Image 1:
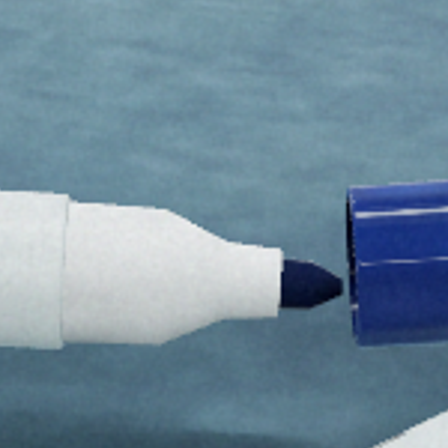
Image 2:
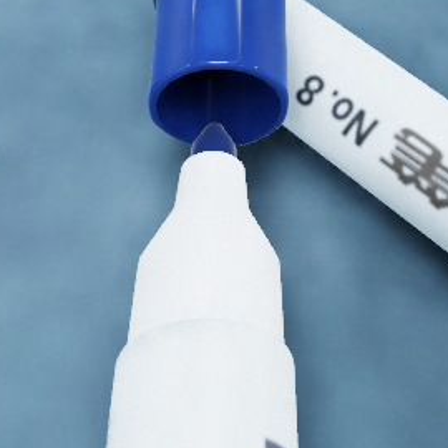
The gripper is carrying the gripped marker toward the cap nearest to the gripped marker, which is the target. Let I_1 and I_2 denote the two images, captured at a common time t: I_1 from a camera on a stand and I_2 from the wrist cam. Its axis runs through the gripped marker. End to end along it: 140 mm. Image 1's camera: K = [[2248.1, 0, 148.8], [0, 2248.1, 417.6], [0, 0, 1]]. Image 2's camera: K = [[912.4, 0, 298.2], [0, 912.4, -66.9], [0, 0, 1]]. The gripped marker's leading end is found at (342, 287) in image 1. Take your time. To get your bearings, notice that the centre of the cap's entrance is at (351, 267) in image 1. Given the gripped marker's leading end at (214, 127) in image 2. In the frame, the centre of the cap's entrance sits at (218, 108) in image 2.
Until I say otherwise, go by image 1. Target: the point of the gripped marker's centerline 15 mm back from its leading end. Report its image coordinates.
(183, 278)
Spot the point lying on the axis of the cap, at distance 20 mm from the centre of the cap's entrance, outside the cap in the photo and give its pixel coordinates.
(139, 281)
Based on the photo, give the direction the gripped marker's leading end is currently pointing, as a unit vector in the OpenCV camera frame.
[1.00, 0.05, 0.00]
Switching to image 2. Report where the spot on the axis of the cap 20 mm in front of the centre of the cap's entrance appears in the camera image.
(214, 293)
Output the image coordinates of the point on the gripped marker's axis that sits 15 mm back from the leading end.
(209, 250)
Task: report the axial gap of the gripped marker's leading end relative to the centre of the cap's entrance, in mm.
1.0
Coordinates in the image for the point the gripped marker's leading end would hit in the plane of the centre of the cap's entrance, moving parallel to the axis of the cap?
(214, 119)
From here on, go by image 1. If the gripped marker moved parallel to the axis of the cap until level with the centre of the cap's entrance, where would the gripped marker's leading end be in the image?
(352, 286)
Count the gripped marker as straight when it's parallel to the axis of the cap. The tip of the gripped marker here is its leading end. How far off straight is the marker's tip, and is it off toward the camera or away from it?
2°, away from the camera
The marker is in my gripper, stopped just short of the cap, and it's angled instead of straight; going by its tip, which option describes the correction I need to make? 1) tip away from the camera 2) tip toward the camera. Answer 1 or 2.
2
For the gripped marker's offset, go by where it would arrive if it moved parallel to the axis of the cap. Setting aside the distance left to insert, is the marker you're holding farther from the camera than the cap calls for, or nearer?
Farther
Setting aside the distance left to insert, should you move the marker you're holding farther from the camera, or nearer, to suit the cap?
Nearer
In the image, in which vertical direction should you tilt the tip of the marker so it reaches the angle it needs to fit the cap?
Up
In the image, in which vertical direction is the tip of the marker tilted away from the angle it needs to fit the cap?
Down
